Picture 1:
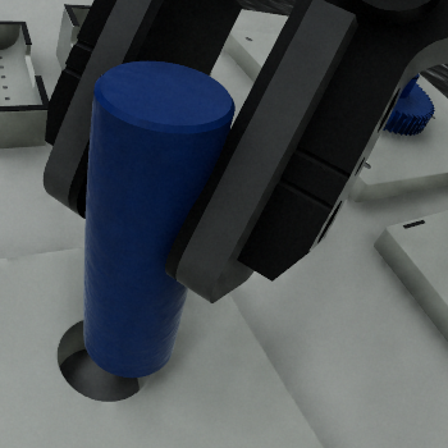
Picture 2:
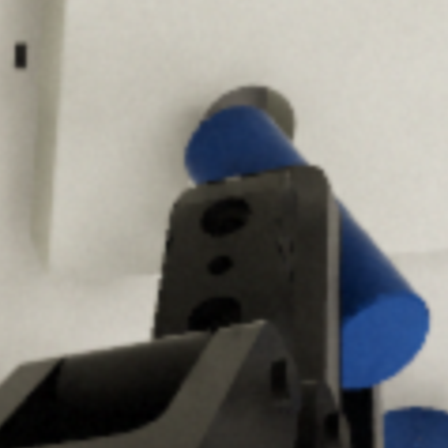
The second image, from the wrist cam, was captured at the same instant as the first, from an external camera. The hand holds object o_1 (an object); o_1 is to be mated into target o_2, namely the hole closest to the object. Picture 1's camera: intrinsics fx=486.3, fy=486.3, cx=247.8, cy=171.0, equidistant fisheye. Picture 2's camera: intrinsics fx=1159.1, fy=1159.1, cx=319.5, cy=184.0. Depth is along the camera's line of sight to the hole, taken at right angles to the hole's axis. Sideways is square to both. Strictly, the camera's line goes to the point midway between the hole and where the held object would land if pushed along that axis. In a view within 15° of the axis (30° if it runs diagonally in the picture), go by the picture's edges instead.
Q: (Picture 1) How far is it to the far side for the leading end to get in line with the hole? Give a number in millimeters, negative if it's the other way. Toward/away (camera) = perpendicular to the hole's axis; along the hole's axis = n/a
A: -3
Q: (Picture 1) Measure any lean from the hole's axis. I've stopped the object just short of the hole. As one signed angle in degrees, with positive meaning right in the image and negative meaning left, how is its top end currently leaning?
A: -6°
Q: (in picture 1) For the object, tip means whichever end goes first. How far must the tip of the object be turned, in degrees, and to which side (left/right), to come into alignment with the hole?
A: 6 degrees, left
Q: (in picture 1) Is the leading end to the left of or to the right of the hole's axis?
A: right
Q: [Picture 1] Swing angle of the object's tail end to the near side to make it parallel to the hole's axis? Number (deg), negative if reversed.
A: 2
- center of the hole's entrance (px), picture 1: (104, 357)
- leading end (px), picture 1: (129, 340)
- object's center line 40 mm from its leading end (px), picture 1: (155, 153)
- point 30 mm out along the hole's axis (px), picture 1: (133, 253)
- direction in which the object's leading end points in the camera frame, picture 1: [-0.24, 0.79, 0.56]
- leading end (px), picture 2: (230, 148)
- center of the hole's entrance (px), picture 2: (247, 134)
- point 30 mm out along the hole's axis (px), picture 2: (322, 224)
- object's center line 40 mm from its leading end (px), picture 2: (348, 303)
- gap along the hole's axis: 4 mm
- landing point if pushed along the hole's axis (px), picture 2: (222, 137)
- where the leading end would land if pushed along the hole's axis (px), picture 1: (125, 350)
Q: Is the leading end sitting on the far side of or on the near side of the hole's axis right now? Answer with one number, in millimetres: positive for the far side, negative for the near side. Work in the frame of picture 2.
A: -2
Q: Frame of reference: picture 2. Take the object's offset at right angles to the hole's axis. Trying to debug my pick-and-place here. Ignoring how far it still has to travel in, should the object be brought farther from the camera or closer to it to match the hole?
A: Farther
